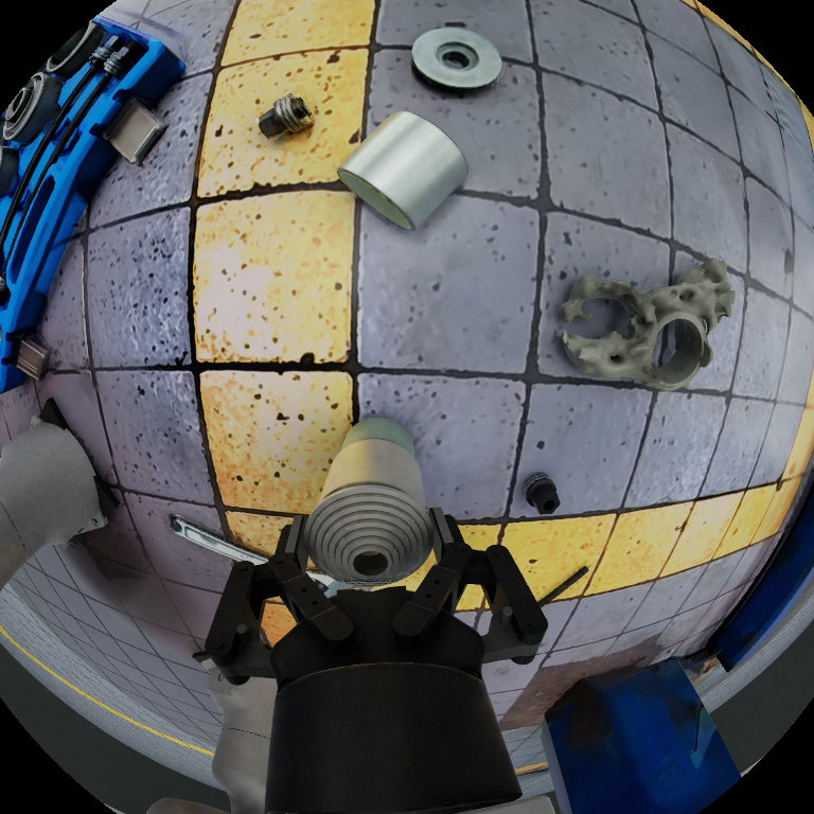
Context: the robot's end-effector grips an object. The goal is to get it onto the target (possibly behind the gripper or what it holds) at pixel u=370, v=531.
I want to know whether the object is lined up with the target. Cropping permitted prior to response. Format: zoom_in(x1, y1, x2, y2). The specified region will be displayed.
zoom_in(250, 390, 480, 620)
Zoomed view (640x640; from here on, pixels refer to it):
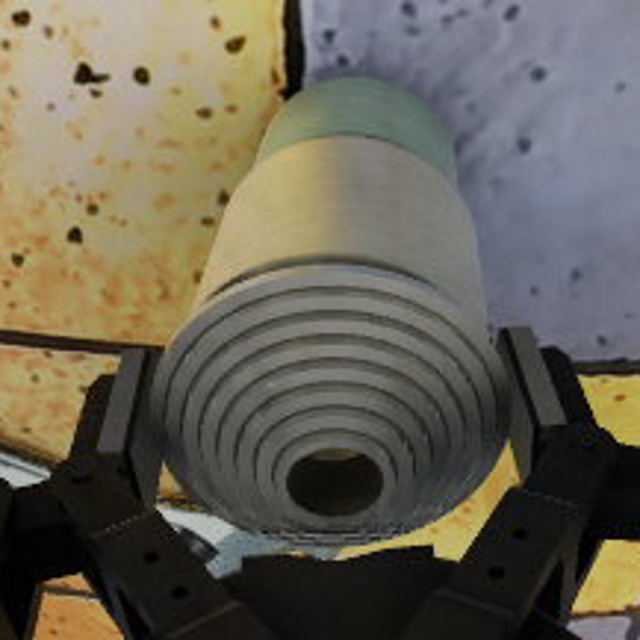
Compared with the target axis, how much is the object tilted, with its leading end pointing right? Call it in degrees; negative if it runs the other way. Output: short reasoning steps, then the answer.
Leading end at (331, 415)
20 mm back along its center line: (335, 480)
If it were straight, that would be at (325, 482)
The difference has a component of 9.6 px right
At about 5.24 px/mm, that's 9.6 / 5.24 = 1.8 mm
Its tail end leans asin(1.8 / 20) = 5° that way, so its leading end points left
Final answer: -5
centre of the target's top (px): (334, 393)
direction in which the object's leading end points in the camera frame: [-0.12, -0.30, 0.95]
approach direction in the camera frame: [-0.03, -0.32, 0.95]
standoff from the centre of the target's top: 7.5 mm
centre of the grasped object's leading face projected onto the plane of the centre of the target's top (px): (333, 393)
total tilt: 6 degrees
